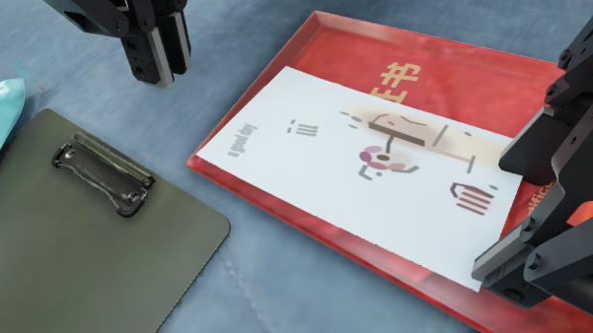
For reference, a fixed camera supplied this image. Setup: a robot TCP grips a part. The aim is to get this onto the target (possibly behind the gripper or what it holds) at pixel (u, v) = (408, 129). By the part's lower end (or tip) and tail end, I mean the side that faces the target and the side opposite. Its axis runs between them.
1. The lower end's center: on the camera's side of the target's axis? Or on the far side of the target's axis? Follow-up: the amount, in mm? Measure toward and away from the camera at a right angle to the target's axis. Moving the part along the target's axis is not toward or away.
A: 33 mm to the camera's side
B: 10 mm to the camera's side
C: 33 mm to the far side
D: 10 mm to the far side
A

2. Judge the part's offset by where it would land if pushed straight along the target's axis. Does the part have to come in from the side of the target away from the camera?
No

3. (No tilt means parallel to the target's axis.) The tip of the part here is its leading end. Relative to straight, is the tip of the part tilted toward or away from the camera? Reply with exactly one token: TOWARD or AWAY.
TOWARD

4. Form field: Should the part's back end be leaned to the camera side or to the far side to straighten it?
The back end should be leaned 10° to the camera side.

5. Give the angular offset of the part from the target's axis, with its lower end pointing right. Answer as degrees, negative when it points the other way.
-8

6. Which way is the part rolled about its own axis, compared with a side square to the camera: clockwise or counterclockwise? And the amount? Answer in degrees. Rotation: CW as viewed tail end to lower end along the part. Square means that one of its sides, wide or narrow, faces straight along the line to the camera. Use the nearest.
17° clockwise

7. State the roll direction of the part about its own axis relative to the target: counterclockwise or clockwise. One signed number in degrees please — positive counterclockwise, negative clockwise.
4

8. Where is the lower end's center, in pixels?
(389, 165)

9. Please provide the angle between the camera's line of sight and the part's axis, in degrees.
43

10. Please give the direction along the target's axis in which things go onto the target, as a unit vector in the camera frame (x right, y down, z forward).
[0.33, 0.62, 0.72]

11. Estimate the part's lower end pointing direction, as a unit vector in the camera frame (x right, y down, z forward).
[0.16, 0.74, 0.65]

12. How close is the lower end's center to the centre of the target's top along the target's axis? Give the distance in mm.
15 mm

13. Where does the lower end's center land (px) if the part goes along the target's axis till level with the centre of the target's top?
(391, 181)
